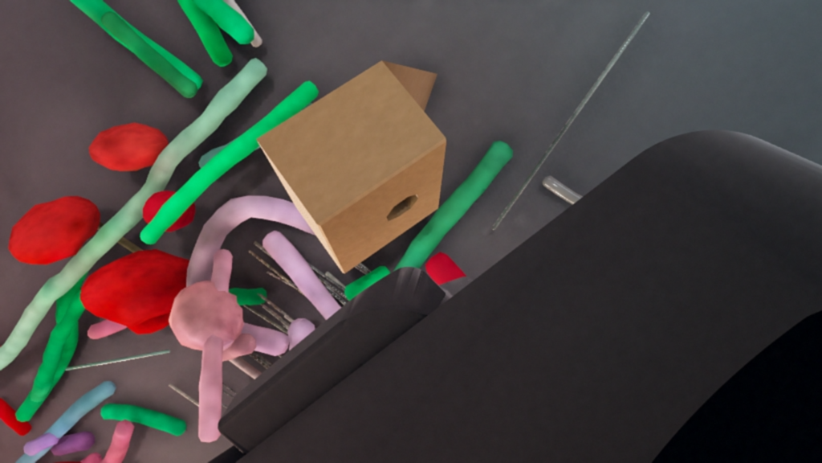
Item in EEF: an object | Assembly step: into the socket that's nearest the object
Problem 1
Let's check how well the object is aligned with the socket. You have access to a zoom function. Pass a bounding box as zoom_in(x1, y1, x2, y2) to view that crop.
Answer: zoom_in(340, 170, 470, 300)
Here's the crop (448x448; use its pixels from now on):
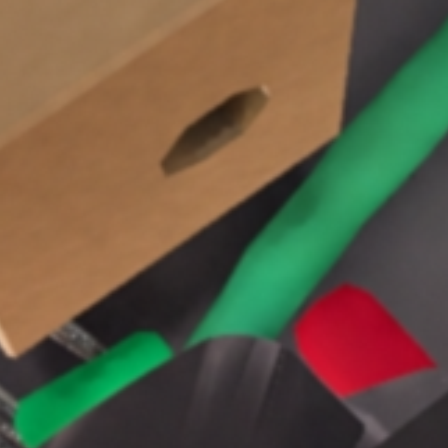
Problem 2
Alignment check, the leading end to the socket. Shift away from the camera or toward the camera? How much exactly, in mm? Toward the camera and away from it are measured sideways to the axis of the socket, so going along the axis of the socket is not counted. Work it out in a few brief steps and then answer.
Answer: Leading end at (316, 301), socket at (215, 131)
Gap along the axis ≈ 14.4 mm
Pushed straight in, it lands at (184, 130)
Its miss has a component of 19.4 px toward the camera
Scale that way ≈ 4.38 px/mm
Offset = 19.4 / 4.38 = 4.4 mm
=> 4.4 mm away
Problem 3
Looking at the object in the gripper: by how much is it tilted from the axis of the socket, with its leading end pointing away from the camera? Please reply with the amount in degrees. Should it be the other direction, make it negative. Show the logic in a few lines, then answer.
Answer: If it were straight, the object would be seen about 79° from end-on
It's seen about 81° from end-on
Its rear end leans 81 - 79 = 2° away from the camera, so its leading end points toward the camera
=> -2
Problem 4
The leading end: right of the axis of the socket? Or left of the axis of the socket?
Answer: left
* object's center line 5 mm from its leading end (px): (365, 362)
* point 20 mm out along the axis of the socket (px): (395, 363)
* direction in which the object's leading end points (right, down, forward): [-0.61, -0.77, 0.21]
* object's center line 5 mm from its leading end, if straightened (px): (363, 362)
